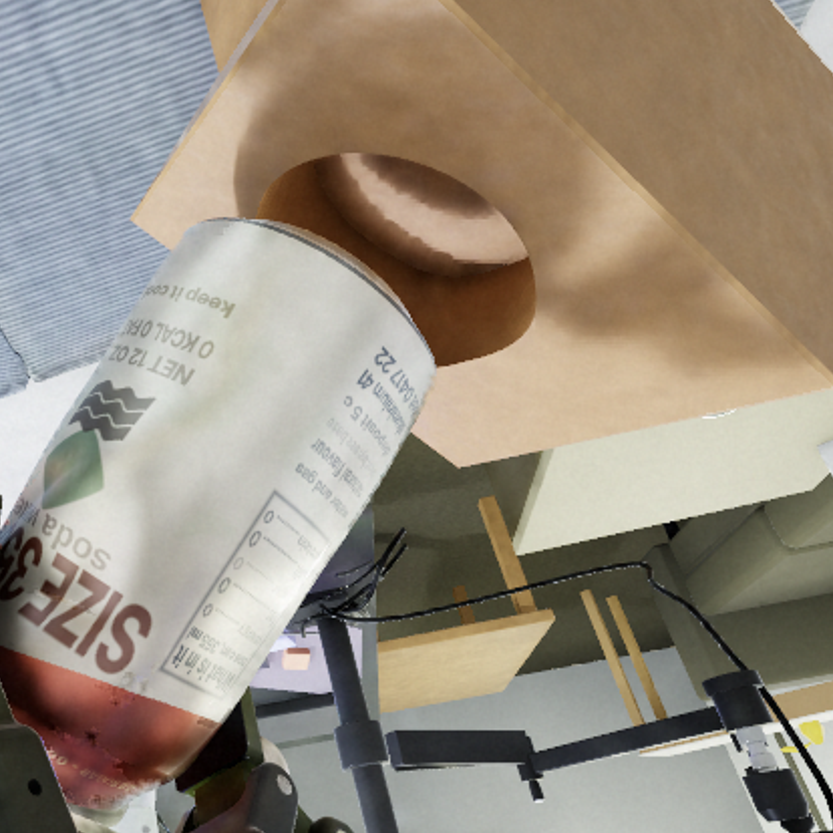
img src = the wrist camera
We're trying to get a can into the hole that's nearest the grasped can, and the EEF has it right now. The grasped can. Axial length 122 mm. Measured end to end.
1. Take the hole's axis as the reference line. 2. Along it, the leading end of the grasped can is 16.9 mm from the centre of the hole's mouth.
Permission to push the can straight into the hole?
No. Tilt the can's back end 6° right and 11° toward the camera, pivoting on its leading end. Move the can 11 mm right and 6 mm away from the camera. Then slide it straight in.
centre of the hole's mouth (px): (386, 277)
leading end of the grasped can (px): (323, 301)
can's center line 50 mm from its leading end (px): (201, 481)
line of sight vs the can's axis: 68°
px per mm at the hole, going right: 4.2
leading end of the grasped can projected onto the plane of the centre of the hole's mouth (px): (353, 244)
